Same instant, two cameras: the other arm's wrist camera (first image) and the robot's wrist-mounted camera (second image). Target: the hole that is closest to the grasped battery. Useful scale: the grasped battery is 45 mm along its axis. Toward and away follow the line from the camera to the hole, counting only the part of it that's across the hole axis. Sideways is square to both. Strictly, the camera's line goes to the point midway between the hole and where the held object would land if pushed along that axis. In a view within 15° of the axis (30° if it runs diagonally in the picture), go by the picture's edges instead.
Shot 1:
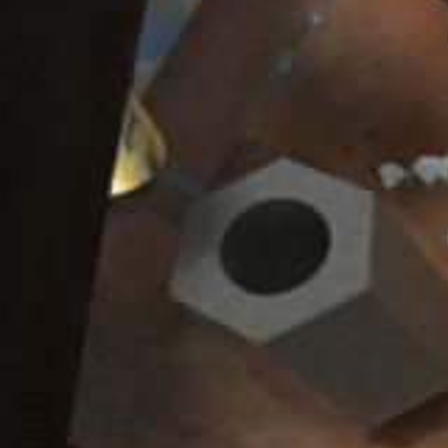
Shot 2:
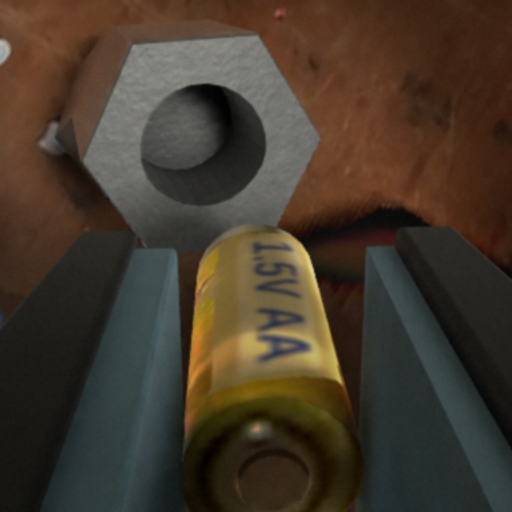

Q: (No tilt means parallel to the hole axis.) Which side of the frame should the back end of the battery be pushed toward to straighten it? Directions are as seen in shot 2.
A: Right
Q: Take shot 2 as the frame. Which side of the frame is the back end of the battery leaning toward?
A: Left
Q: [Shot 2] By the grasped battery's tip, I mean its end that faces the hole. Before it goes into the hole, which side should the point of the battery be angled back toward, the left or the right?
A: It should be angled back toward the left.
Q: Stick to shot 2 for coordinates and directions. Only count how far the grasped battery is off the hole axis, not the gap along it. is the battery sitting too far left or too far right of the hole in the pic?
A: too far right
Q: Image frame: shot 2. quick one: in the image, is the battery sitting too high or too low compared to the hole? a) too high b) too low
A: b
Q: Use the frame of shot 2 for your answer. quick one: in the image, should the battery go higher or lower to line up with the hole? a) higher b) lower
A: a
